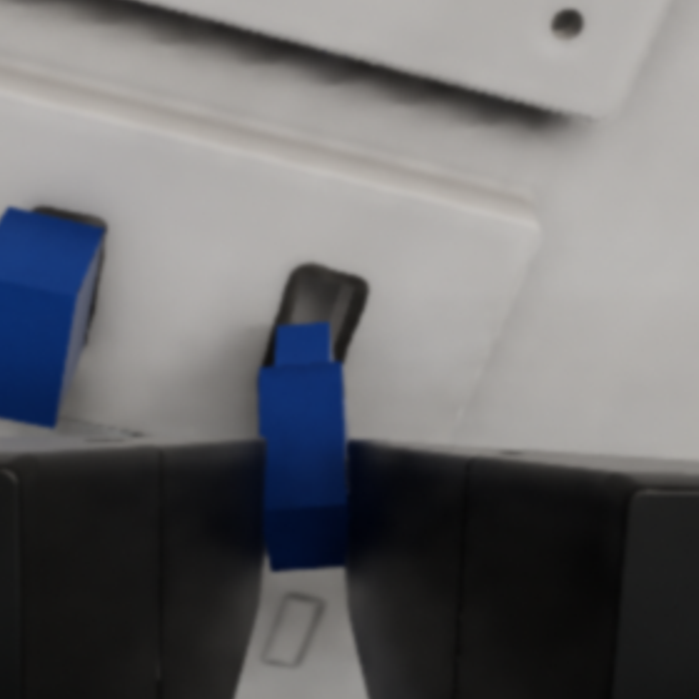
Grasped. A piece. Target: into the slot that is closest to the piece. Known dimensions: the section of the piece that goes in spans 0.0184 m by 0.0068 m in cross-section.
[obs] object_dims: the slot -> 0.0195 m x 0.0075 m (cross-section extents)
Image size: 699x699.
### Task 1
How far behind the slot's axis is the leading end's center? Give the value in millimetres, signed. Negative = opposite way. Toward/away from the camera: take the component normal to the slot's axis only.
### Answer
+0.6
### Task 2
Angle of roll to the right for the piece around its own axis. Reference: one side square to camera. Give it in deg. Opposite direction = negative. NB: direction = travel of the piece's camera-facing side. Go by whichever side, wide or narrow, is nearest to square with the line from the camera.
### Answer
-7
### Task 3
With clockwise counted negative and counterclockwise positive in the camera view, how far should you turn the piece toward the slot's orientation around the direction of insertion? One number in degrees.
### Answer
-21°
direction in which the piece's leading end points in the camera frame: [0.00, -0.51, 0.86]
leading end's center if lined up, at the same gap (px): [311, 376]
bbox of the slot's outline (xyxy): [269, 274, 357, 394]
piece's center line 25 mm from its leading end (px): [308, 528]
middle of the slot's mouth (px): [311, 337]
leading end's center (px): [310, 379]
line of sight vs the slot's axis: 36 degrees
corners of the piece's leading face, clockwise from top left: [276, 326], [329, 321], [341, 429], [292, 433]
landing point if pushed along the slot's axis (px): [310, 340]
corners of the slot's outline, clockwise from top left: [304, 274], [357, 287], [319, 394], [269, 384]
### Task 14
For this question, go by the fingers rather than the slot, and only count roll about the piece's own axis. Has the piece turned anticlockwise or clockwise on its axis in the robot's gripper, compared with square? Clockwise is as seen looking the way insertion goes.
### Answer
anticlockwise
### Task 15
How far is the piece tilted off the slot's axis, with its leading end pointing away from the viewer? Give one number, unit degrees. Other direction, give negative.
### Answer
-1
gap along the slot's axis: 8.7 mm
